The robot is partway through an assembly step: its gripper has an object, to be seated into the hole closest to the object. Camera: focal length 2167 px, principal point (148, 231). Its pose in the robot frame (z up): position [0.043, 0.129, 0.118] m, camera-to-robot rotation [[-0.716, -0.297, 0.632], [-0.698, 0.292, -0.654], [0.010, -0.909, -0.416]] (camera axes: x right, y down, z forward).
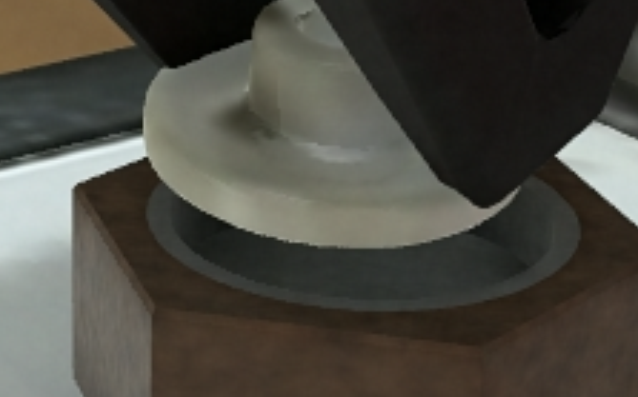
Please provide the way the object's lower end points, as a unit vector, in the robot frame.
[0.11, -0.07, -0.99]
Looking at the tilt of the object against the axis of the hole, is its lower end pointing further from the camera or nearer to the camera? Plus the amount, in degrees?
7.2° further
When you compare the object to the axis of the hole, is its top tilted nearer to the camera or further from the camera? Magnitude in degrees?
7.2° nearer
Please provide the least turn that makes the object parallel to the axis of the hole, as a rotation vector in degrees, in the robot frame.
[4, 7, 0]
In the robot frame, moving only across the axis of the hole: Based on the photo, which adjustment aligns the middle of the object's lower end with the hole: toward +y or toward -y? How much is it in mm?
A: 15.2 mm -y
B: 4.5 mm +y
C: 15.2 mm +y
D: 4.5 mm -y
D
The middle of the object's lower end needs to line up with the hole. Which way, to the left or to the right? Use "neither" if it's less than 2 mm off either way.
Right
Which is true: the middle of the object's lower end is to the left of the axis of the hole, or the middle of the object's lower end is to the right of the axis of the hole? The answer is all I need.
Left
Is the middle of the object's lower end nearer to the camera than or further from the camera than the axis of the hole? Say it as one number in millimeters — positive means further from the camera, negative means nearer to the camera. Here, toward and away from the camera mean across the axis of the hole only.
-3.8
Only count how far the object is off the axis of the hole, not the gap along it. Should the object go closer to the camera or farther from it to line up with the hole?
Farther
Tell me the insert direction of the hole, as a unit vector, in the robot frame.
[0.00, 0.00, -1.00]
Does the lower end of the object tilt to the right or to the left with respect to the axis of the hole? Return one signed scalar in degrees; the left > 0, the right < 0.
2.6
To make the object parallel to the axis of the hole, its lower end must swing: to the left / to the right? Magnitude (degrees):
2.6° right
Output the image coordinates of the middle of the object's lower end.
(333, 153)
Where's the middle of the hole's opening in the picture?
(361, 214)
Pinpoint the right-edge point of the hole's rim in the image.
(555, 224)
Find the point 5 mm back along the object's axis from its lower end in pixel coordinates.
(339, 97)
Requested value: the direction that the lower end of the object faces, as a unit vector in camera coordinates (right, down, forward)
[-0.04, 0.85, 0.53]
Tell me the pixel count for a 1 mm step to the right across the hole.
12.4
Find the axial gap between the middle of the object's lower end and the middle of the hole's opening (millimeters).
6.8
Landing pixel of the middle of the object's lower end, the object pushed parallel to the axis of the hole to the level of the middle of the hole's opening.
(329, 232)
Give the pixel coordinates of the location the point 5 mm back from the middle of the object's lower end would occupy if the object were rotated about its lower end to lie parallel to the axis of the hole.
(336, 93)
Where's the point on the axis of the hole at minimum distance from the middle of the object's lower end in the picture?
(365, 136)
